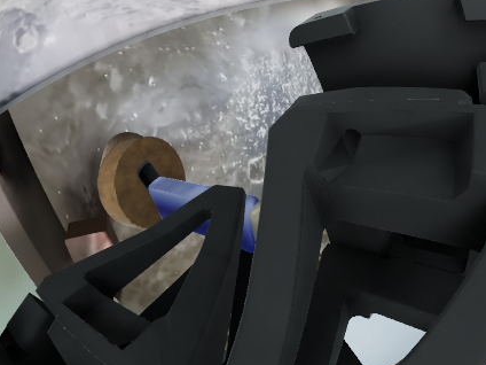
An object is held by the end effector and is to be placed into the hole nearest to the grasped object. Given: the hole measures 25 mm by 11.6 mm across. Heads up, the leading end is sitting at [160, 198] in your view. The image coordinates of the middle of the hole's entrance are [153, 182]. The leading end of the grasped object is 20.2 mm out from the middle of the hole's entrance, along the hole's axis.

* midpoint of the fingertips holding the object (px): [240, 210]
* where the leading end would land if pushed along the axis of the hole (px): [137, 197]
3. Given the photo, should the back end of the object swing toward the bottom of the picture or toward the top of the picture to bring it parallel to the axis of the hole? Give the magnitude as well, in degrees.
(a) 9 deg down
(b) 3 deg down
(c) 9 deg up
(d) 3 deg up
c
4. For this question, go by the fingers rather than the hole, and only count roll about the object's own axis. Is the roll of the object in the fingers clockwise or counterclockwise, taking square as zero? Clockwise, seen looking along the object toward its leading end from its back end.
clockwise
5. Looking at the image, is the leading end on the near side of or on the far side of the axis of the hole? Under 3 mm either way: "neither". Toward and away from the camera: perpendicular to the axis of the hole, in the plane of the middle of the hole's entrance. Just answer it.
near side
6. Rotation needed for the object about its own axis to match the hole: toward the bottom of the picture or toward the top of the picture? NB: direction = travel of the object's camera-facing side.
down
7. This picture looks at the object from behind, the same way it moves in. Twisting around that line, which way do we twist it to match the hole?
Counterclockwise.
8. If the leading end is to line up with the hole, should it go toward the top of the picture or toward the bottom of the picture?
up
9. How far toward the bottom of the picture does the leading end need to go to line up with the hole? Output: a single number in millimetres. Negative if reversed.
-9
